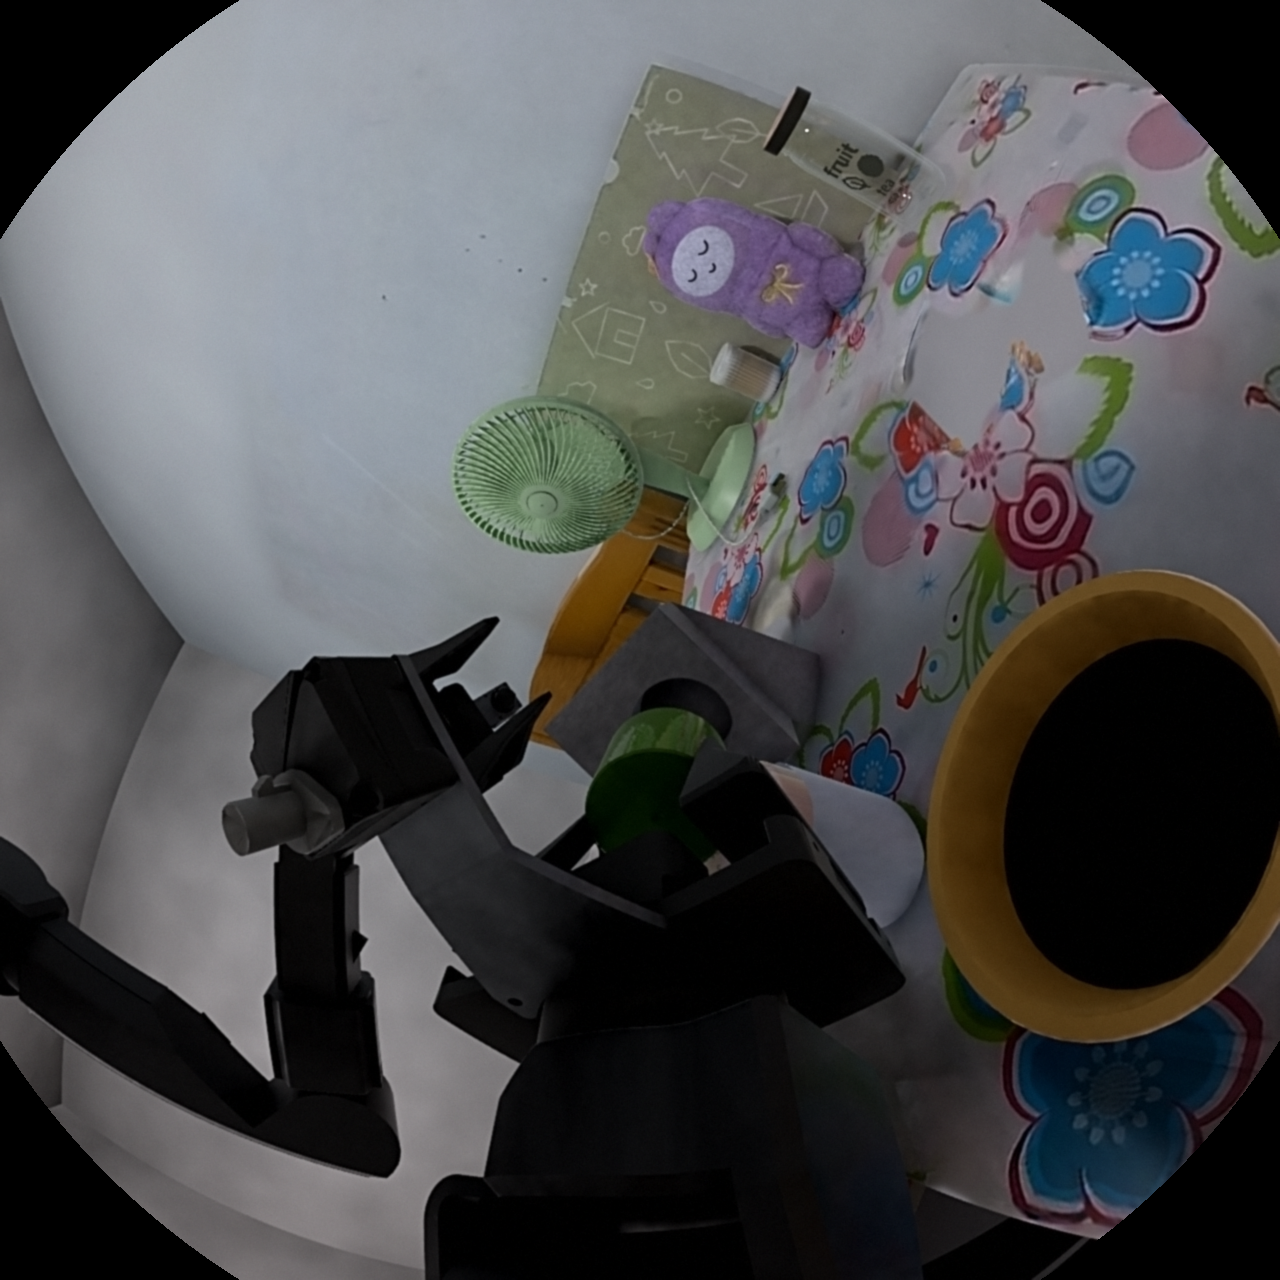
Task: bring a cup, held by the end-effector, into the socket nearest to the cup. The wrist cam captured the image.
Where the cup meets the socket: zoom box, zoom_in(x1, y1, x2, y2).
zoom_in(570, 600, 820, 850)
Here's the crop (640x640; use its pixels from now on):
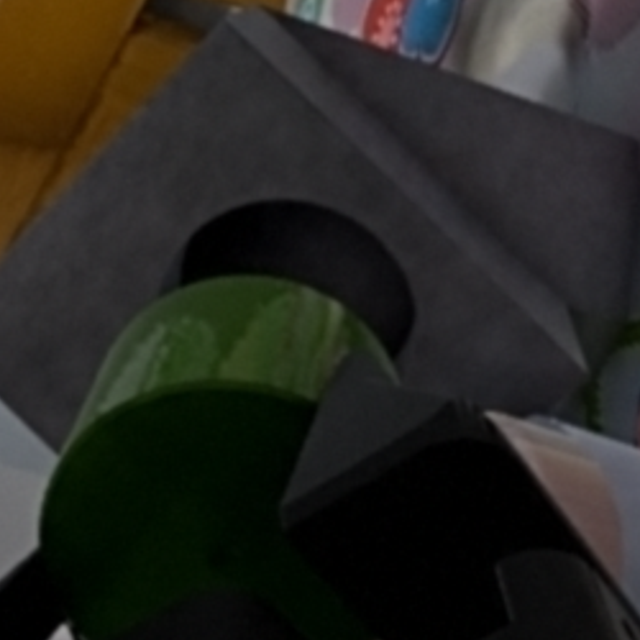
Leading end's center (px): [248, 423]
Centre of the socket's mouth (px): [284, 328]
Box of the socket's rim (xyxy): [155, 199, 416, 449]
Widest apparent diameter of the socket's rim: 262 px
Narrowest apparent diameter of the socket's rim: 247 px
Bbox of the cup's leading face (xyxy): [94, 275, 404, 559]
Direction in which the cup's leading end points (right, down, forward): [0.12, -0.17, 0.98]
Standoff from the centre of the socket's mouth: 47 mm
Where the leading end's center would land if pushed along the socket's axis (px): [280, 338]
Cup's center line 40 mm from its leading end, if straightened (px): [207, 526]
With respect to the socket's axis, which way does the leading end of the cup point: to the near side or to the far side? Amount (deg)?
Near side, 1°
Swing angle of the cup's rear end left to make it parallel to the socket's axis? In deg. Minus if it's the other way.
4
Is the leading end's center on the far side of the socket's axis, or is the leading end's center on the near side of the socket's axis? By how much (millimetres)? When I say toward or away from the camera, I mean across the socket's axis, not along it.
Far side, 2 mm
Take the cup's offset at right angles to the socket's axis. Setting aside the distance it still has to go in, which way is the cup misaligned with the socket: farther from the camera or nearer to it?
Farther
